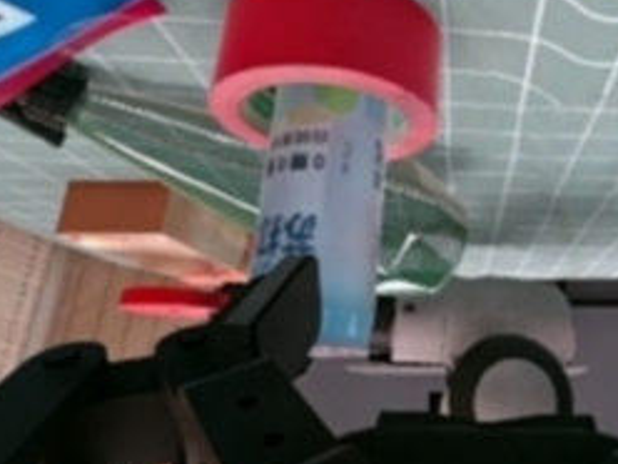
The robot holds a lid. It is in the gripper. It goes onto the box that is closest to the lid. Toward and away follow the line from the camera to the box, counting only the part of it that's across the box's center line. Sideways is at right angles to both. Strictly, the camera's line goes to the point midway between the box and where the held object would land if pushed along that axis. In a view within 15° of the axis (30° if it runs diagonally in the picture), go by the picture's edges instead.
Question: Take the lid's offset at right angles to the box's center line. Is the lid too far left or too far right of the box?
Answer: right

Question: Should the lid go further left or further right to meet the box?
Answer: left

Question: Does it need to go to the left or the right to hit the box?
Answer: left
